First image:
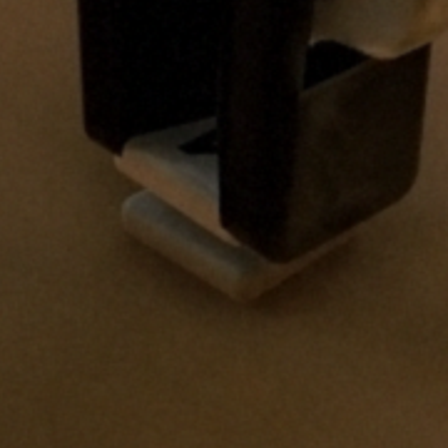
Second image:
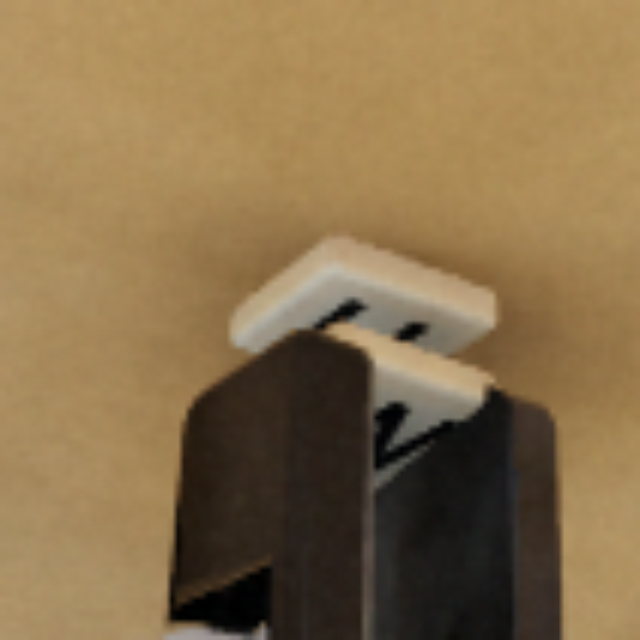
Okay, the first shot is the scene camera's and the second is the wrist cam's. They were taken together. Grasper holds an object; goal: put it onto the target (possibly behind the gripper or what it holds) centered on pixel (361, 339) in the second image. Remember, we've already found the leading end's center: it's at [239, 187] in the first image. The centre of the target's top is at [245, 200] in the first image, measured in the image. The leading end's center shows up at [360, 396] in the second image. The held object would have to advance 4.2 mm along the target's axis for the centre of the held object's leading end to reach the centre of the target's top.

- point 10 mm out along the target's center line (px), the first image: [247, 123]
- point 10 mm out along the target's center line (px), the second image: [358, 437]
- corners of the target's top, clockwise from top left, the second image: [223, 347], [332, 266], [504, 329], [386, 400]
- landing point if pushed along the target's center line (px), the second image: [361, 356]
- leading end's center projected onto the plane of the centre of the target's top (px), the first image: [238, 220]
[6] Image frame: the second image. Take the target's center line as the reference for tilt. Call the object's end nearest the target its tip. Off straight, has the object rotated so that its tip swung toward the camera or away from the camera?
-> Away from the camera
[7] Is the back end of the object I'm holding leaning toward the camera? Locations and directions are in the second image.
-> Yes.
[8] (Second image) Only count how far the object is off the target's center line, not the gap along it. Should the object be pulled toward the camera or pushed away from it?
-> pulled
